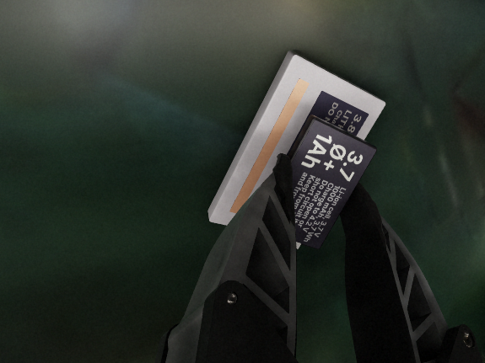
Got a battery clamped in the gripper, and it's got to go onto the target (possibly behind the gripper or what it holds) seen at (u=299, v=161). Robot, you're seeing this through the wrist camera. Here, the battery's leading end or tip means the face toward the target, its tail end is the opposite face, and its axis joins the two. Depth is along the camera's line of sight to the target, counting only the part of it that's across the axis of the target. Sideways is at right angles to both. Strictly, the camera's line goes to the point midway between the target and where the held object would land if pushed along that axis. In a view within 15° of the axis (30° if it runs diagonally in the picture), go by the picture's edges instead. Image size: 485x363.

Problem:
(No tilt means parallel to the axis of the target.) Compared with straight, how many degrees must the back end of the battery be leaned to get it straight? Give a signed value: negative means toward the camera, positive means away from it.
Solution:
+7°
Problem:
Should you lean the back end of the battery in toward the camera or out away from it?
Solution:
away
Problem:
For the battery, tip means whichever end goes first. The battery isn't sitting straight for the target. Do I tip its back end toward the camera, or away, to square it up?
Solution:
Away
